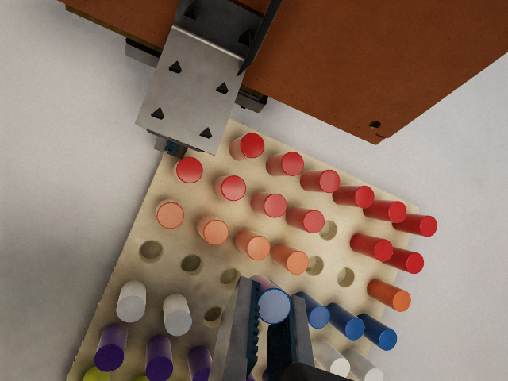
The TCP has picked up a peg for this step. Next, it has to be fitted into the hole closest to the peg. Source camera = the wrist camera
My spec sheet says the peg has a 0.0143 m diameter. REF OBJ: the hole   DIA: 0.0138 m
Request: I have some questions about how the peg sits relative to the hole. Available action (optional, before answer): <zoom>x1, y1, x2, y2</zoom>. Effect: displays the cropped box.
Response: <zoom>170, 210, 310, 350</zoom>
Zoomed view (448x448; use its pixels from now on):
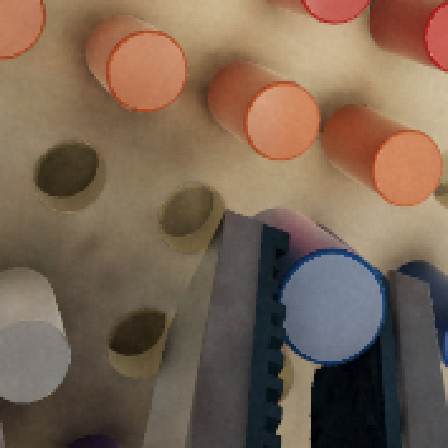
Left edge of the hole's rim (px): (158, 221)
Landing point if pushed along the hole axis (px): (208, 181)
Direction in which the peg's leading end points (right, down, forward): [-0.16, 0.10, 0.98]

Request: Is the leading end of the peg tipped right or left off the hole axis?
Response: Right

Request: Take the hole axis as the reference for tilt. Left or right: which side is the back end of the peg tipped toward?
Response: Left
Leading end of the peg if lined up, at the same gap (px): (258, 299)
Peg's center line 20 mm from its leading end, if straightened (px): (317, 293)

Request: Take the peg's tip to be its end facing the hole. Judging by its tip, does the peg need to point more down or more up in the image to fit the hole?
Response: up

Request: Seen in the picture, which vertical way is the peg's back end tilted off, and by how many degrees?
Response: Up, 7°
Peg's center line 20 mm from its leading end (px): (301, 276)
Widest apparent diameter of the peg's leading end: 93 px
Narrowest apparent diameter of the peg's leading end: 87 px
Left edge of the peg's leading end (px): (233, 255)
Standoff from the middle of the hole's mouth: 48.5 mm

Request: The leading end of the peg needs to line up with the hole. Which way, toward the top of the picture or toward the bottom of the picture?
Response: Down

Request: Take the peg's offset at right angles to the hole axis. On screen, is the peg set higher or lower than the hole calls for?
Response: higher
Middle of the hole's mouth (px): (193, 218)
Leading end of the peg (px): (277, 252)
